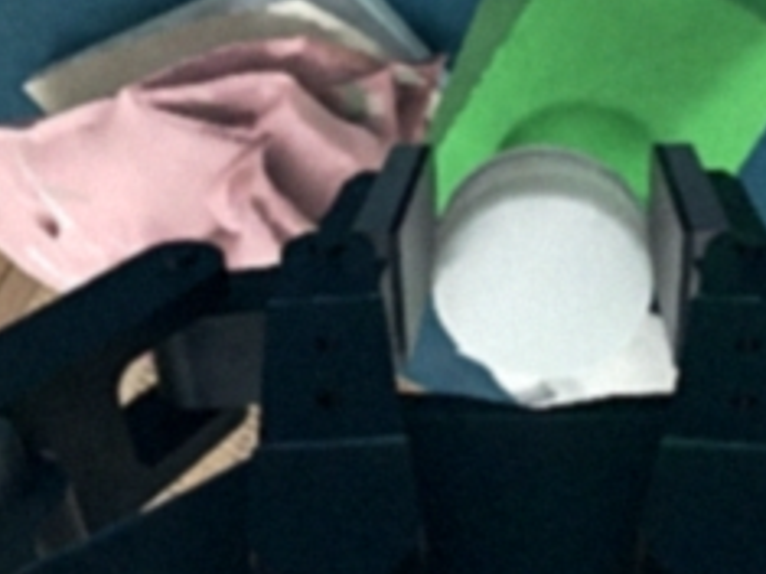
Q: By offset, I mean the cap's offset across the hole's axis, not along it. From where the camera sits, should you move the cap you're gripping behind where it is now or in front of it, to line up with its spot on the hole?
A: Behind

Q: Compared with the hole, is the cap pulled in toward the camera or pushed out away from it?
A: Pulled in

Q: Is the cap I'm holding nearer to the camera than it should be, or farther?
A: It's nearer than it should be.

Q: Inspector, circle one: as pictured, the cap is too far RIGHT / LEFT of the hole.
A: Left

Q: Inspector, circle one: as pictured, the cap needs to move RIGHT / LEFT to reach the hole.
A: Right

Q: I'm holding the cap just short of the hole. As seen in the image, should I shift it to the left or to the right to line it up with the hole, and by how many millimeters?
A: To the right, 7.5 mm
